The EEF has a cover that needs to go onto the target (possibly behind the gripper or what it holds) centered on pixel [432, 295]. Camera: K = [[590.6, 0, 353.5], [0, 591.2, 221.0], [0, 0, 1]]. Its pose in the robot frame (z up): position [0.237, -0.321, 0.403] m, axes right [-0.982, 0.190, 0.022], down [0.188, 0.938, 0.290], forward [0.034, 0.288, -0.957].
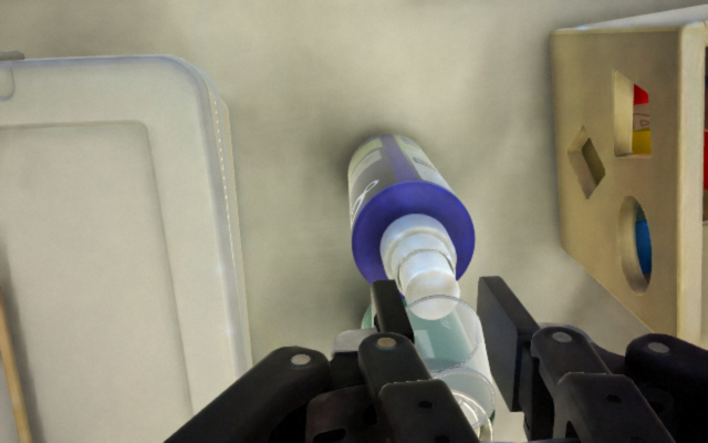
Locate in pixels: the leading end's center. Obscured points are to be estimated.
(436, 334)
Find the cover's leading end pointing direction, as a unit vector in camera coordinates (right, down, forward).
[-0.02, -0.34, 0.94]
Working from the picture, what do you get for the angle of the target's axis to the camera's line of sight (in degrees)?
25.5 degrees
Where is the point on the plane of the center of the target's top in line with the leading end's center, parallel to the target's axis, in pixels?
(427, 304)
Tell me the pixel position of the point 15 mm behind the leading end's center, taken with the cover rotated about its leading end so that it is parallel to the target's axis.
(445, 361)
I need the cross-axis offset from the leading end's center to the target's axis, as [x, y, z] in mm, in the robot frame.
[-2.3, -2.7, 0.0]
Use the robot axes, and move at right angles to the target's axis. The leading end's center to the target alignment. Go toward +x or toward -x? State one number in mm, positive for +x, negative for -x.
-2.3
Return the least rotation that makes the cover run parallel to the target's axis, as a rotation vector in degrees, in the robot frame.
[3, -1, 0]
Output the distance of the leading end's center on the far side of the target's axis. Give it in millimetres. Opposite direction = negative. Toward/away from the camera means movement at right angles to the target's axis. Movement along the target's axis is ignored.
2.3
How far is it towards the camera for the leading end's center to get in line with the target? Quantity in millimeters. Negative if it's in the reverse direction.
2.3
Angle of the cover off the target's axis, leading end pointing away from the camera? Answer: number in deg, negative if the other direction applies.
-2.9
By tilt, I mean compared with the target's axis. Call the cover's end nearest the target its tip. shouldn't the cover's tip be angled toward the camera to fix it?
no
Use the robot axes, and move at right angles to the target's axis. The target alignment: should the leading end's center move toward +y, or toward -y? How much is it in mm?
-y, 2.7 mm
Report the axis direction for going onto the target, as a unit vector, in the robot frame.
[0.00, 0.00, -1.00]
